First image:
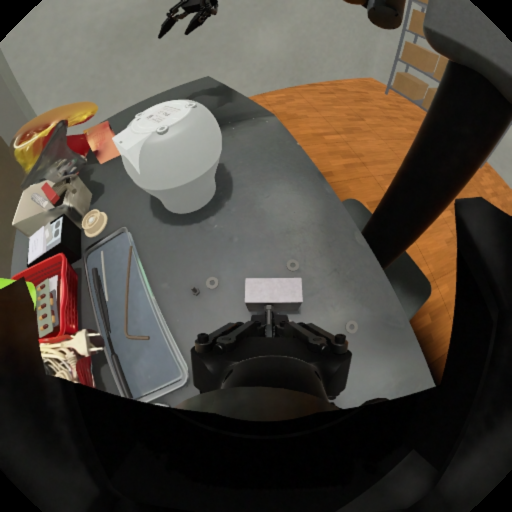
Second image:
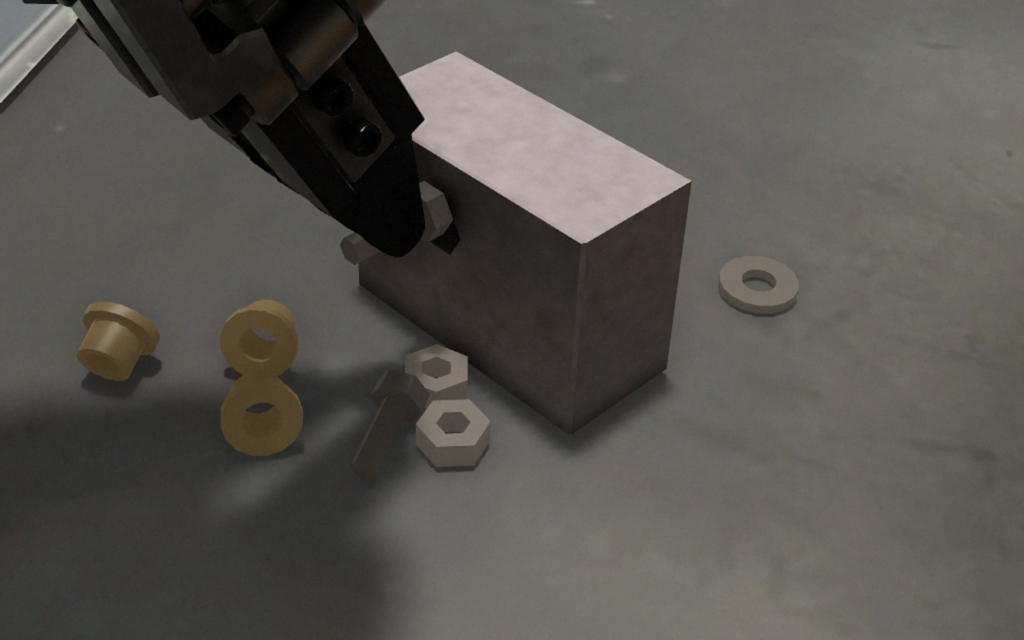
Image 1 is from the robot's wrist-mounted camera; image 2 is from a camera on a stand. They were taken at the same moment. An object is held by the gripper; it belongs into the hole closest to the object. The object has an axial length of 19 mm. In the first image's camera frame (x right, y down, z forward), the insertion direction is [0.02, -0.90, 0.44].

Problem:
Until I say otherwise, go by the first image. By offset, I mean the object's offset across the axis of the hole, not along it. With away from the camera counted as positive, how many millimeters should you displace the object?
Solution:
5 mm
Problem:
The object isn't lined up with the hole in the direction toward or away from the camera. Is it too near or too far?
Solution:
Too near
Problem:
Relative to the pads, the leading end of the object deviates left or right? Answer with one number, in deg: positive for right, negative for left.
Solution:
0
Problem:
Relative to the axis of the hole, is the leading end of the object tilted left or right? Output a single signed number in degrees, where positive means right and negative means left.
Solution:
0
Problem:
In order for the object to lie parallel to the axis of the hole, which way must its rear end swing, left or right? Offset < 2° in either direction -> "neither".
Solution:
neither
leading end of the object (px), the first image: (268, 306)
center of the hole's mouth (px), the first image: (268, 306)
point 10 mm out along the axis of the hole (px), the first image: (268, 315)
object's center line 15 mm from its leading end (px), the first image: (268, 320)
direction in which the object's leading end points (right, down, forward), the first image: [0.02, -0.90, 0.44]
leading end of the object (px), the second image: (433, 207)
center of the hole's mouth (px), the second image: (439, 226)
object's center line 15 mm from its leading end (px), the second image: (367, 241)
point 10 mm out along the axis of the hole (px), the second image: (396, 249)
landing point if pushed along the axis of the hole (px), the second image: (439, 204)
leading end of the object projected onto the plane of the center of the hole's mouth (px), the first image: (268, 305)
